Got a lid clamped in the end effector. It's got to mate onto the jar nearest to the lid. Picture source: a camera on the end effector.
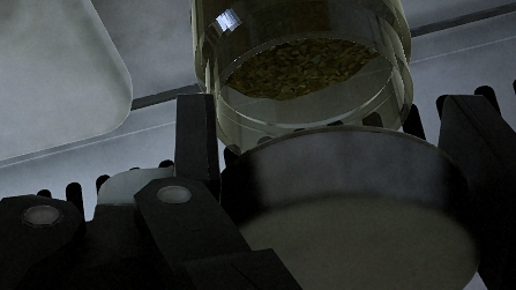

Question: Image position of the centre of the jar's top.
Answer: (309, 107)

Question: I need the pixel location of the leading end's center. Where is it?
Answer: (335, 203)

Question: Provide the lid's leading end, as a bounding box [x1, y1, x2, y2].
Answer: [208, 123, 467, 268]

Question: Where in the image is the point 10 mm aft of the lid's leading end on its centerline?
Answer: (340, 252)

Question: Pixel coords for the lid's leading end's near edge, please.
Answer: (321, 124)

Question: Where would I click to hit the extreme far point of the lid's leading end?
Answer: (346, 268)

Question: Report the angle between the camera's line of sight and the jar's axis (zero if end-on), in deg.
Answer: 47.9 degrees

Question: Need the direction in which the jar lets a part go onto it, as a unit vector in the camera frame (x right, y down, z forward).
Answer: [0.01, -0.72, 0.69]

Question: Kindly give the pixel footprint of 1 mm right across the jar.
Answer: 5.1

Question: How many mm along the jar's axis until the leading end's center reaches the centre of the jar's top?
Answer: 22.6 mm

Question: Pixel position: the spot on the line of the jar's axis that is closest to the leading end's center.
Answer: (324, 199)

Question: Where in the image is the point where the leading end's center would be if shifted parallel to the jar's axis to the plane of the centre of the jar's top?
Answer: (318, 111)

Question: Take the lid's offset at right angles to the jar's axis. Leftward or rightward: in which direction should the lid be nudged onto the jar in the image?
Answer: Leftward

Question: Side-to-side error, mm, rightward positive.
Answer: 1.7 mm

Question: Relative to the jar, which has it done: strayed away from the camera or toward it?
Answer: away

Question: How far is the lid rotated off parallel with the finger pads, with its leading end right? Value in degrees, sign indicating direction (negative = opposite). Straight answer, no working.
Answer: 1.7

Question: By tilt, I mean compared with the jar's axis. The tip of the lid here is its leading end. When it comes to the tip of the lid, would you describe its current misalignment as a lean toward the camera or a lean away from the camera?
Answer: Toward

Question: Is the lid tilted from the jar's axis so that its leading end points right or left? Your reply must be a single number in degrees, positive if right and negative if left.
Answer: 2.8

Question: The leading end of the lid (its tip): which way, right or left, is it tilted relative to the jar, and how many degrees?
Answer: Right, 2.8°
